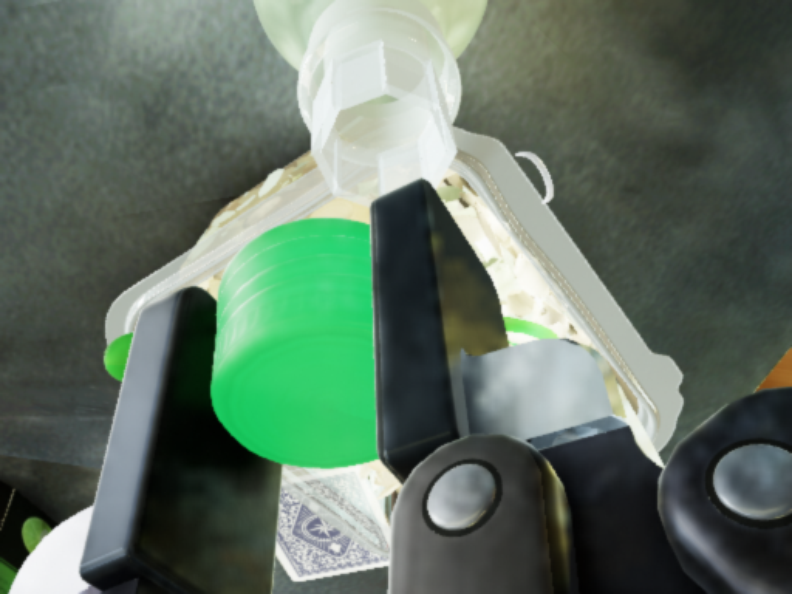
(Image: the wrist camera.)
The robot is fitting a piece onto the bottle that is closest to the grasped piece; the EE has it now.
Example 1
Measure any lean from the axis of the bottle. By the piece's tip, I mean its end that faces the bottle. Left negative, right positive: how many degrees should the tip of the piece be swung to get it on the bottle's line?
2°
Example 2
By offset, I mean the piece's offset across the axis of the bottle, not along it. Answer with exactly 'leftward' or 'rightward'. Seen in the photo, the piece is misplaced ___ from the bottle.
leftward
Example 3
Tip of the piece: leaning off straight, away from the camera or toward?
Toward
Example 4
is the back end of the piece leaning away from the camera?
yes
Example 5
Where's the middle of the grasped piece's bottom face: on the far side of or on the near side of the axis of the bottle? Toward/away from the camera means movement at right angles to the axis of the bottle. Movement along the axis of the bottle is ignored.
far side
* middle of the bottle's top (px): [384, 151]
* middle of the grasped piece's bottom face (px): [325, 292]
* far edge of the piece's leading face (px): [329, 363]
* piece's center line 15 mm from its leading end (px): [328, 384]
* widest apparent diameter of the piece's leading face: 206 px
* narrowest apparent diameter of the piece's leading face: 153 px
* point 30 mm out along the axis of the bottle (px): [395, 290]
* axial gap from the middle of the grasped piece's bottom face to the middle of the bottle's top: 22.8 mm
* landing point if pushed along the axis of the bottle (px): [327, 190]
